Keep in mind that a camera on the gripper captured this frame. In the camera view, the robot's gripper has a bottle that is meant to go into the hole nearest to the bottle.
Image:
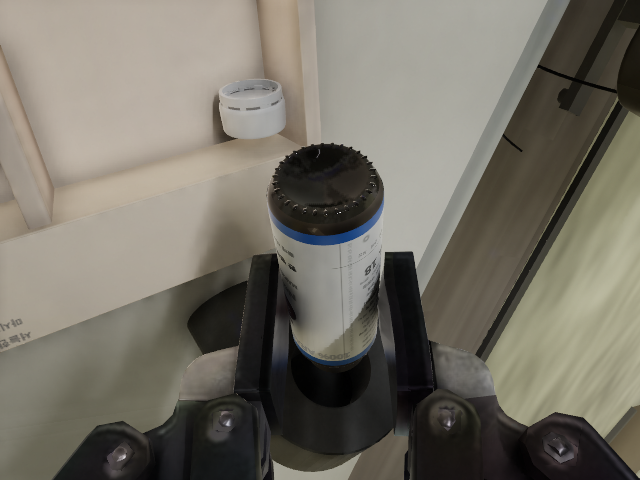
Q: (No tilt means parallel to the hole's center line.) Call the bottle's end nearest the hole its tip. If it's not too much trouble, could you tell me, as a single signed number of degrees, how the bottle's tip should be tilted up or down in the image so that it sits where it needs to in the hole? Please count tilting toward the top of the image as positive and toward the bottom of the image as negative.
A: +7.8°
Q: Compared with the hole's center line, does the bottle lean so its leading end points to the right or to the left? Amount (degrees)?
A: 14.8° right
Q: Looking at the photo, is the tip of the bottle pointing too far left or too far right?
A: It's pointing too far right.
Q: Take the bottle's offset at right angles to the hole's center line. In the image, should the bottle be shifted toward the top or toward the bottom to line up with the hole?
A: Toward the bottom
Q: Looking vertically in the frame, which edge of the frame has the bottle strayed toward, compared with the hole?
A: The top edge
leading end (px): (335, 344)
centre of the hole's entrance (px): (331, 365)
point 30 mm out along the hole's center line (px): (356, 330)
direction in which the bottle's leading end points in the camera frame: [0.06, 0.63, 0.77]
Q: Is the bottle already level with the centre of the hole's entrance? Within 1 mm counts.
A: no
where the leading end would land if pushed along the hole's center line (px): (330, 352)
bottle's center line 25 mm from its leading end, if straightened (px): (357, 312)
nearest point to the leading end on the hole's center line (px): (337, 357)
